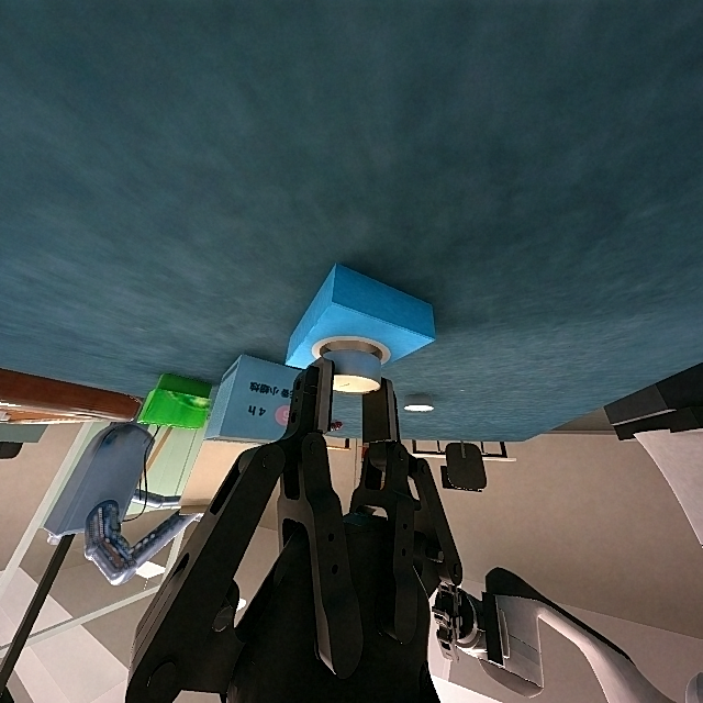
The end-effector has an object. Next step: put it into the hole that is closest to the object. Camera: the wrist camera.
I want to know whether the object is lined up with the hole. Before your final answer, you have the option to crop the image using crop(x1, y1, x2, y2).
crop(290, 280, 420, 410)
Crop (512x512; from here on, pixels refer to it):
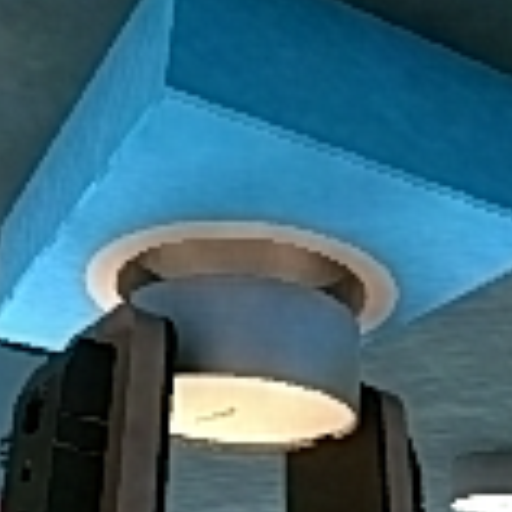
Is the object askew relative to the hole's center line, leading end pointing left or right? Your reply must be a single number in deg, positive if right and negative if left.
0.3
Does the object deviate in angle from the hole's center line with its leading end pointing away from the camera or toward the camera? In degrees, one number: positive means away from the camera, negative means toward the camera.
-0.1
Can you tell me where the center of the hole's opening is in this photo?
(240, 296)
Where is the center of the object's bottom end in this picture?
(238, 324)
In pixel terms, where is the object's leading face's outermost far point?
(236, 365)
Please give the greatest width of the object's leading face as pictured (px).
242 px
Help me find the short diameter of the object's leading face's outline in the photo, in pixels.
92 px
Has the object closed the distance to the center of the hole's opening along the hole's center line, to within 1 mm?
No
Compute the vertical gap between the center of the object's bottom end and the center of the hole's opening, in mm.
4 mm
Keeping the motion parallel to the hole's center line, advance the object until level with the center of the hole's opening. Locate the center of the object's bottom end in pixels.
(240, 301)
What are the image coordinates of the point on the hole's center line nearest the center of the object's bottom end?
(239, 320)
